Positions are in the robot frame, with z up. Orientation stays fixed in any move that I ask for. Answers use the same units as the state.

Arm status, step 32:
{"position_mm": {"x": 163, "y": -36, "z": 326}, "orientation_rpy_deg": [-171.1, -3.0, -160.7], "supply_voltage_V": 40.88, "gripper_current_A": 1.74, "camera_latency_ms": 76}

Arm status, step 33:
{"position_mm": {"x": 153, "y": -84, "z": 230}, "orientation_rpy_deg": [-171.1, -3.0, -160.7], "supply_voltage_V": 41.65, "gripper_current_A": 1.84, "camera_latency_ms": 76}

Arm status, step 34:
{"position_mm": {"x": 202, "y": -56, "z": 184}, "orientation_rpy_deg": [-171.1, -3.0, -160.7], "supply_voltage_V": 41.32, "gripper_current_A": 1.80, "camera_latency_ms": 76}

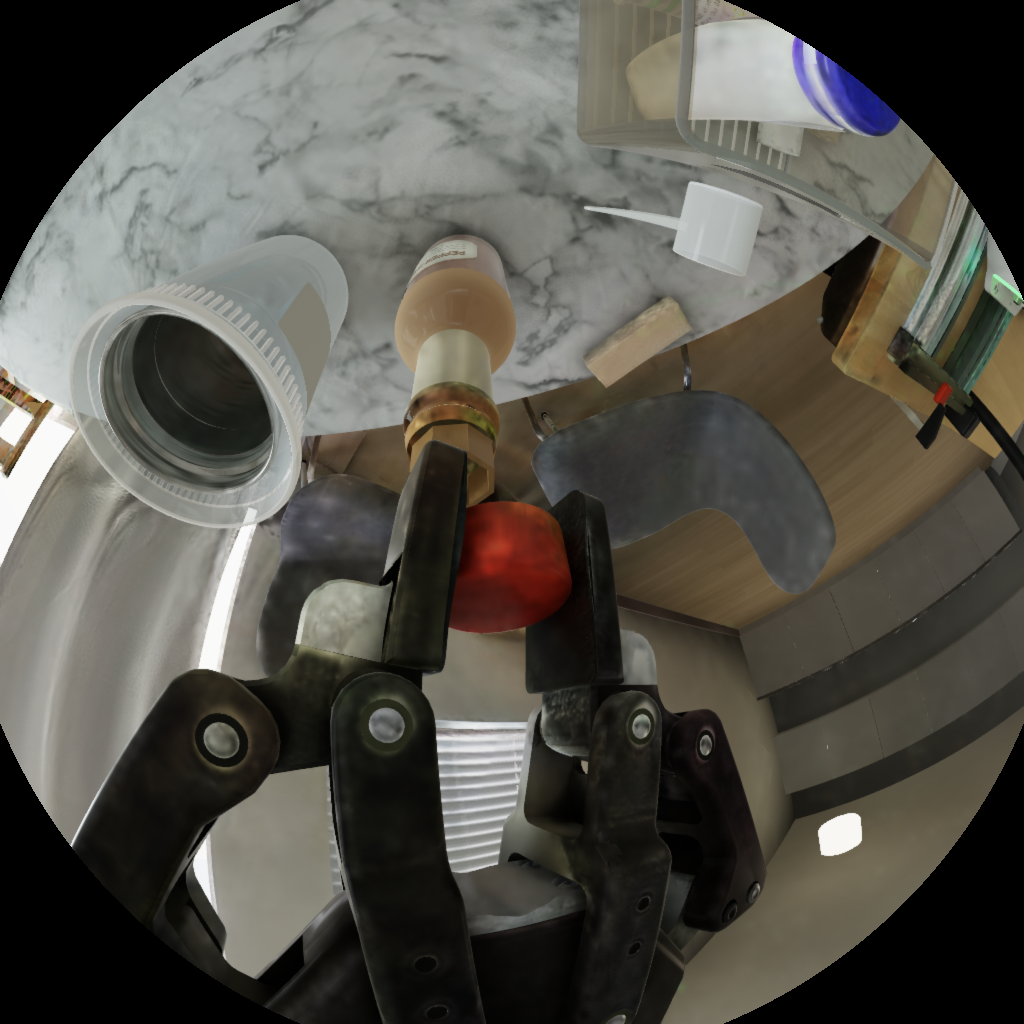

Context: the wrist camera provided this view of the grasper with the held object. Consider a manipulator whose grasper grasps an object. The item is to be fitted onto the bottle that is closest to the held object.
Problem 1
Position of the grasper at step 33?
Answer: {"x": 153, "y": -84, "z": 230}
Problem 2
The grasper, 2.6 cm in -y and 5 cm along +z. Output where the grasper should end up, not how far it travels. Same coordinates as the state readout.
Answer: {"x": 202, "y": -82, "z": 234}
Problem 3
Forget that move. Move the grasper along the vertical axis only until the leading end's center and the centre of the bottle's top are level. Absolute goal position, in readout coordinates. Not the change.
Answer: {"x": 202, "y": -56, "z": 163}
